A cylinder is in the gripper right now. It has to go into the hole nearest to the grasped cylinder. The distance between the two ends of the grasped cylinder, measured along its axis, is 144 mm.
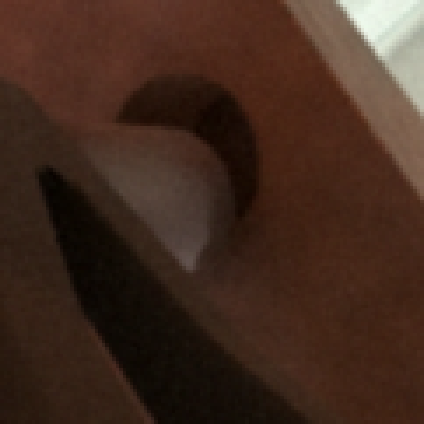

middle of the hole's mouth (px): (180, 157)

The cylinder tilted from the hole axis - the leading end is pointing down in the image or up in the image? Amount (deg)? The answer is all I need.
down, 1°
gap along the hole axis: 4.1 mm
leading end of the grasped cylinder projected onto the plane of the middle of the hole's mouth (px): (178, 197)
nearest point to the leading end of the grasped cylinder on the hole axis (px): (170, 158)
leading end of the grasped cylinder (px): (167, 199)
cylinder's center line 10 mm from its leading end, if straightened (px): (140, 203)
